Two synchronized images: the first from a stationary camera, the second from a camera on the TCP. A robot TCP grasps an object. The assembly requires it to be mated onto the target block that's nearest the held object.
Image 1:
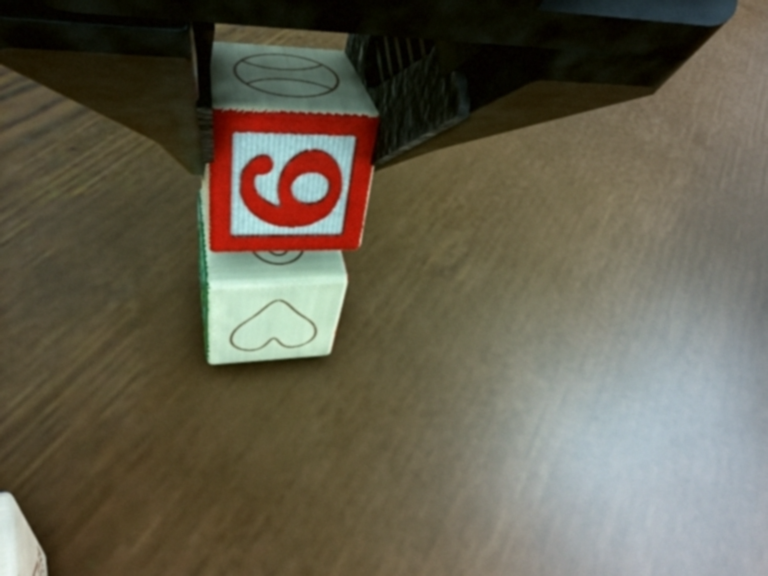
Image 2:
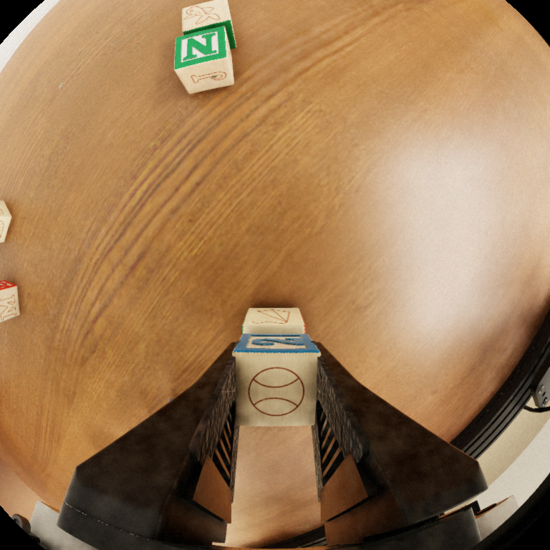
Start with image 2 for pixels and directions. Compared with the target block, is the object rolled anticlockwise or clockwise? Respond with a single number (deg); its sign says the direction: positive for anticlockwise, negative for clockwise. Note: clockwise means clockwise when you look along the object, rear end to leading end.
-1
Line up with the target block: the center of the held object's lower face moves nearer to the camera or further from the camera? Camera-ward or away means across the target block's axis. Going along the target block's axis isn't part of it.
Nearer
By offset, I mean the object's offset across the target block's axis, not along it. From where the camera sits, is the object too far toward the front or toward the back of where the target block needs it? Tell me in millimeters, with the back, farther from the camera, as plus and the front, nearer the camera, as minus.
+1.7 mm
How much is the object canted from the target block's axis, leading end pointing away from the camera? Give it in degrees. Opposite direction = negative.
10
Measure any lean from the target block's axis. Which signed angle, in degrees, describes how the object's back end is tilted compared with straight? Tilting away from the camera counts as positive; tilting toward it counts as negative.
-10°
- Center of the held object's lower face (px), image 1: [277, 211]
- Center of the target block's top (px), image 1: [271, 230]
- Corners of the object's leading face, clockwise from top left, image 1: [200, 173], [333, 175], [361, 253], [206, 256]
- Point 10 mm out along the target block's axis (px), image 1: [275, 197]
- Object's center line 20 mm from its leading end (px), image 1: [283, 125]
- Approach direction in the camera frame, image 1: [-0.20, 0.64, 0.75]
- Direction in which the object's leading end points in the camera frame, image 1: [-0.16, 0.77, 0.62]
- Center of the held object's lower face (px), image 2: [274, 364]
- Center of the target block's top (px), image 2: [273, 354]
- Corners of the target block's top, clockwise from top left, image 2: [241, 325], [305, 325], [303, 379], [244, 379]
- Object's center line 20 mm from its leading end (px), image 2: [275, 381]
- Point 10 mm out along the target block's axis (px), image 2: [274, 364]
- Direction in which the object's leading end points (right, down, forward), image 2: [-0.02, 0.03, 1.00]
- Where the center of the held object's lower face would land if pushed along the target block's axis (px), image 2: [274, 357]
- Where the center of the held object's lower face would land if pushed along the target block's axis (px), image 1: [274, 235]
